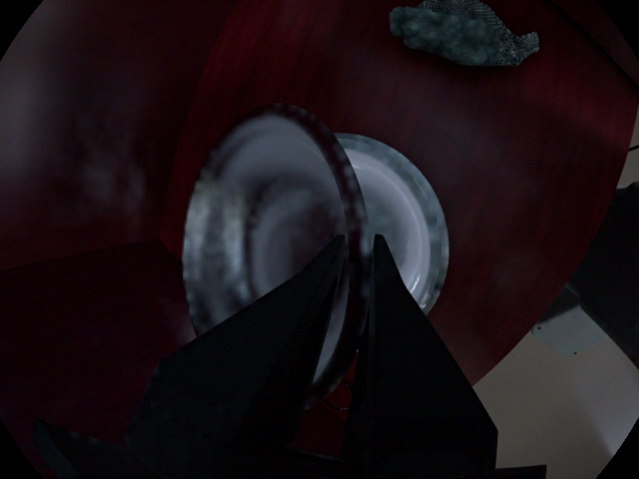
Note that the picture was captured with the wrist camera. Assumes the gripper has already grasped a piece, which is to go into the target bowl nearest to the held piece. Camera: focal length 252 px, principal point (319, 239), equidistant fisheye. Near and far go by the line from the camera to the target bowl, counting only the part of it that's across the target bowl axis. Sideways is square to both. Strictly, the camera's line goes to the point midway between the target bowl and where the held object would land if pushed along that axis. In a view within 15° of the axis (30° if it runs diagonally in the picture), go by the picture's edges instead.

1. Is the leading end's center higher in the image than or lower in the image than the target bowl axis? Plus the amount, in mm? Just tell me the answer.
higher, 4.5 mm
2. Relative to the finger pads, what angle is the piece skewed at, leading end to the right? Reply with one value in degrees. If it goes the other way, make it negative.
30
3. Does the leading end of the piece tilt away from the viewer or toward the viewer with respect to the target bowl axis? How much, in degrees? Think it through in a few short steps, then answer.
Leading end at (290, 258)
30 mm back along its center line: (253, 259)
If it were straight, that would be at (262, 269)
The difference has a component of 6.2 px away from the viewer
At about 1.23 px/mm, that's 6.2 / 1.23 = 5.0 mm
Its rear end leans asin(5.0 / 30) = 10° that way, so its leading end points toward the viewer
Answer: toward, 10°
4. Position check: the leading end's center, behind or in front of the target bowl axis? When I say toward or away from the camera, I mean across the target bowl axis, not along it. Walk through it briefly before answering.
Leading end at (290, 258), target bowl at (324, 250)
Gap along the axis ≈ 38.0 mm
Pushed straight in, it lands at (315, 248)
Its miss has a component of 7.3 px away from the viewer
Scale that way ≈ 1.1 px/mm
Offset = 7.3 / 1.1 = 6.6 mm
Answer: behind
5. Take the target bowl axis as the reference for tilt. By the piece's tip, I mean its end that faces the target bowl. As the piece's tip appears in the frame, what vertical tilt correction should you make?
Tip tilted up
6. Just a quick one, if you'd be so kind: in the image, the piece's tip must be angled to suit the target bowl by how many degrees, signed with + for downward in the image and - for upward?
-15°
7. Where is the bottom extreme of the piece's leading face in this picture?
(307, 333)
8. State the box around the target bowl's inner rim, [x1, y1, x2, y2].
[248, 147, 428, 341]
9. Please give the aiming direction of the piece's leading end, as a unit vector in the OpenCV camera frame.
[0.66, 0.03, 0.75]
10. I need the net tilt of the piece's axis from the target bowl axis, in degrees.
18°
